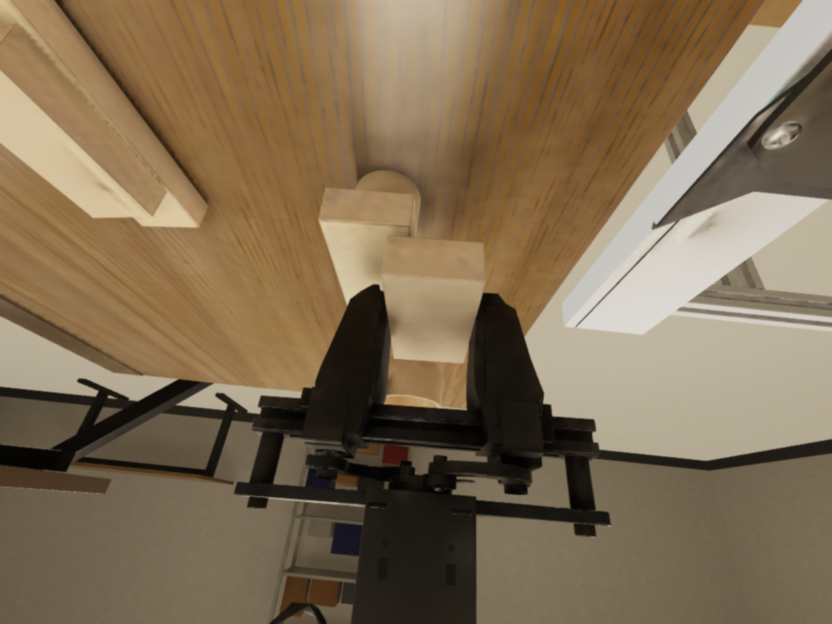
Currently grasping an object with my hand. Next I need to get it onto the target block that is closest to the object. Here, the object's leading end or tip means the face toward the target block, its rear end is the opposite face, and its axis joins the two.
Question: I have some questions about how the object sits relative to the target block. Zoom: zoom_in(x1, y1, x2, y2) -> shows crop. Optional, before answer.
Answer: zoom_in(250, 90, 700, 540)
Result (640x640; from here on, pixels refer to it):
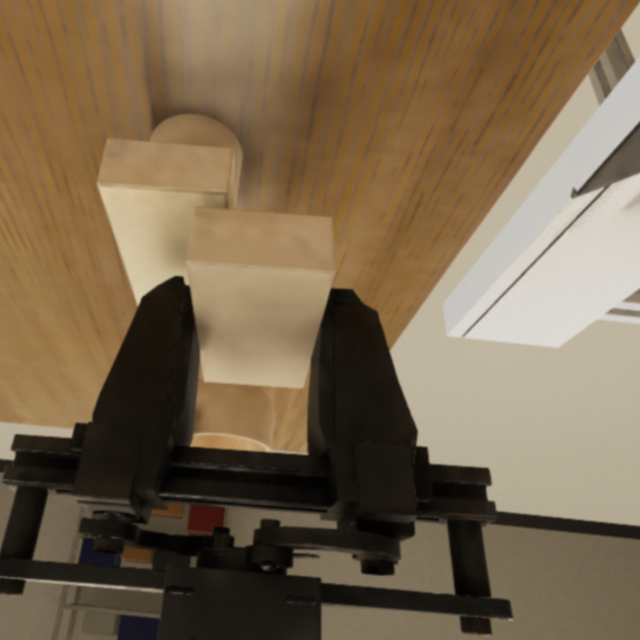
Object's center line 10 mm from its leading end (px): (256, 322)
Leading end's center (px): (258, 289)

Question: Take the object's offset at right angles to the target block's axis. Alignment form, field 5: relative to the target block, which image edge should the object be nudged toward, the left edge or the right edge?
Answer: Left edge

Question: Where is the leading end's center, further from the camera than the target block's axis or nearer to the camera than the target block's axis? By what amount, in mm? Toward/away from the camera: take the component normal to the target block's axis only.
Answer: Nearer, 4 mm

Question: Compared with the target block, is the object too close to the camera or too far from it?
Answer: Too close
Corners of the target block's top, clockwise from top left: (91, 182), (230, 190), (235, 323), (140, 316)
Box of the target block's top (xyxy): [91, 182, 235, 323]
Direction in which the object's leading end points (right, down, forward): [0.08, -0.86, 0.50]

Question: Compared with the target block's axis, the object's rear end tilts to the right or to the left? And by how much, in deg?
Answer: Right, 1 deg
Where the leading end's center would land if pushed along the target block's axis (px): (260, 268)
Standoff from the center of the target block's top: 7 mm
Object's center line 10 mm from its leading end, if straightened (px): (256, 323)

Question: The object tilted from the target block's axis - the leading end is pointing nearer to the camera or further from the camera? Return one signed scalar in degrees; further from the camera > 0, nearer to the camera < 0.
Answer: 1

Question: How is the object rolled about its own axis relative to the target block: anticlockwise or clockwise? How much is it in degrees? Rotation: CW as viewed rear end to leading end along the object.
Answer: Clockwise, 1 deg
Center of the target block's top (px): (176, 266)
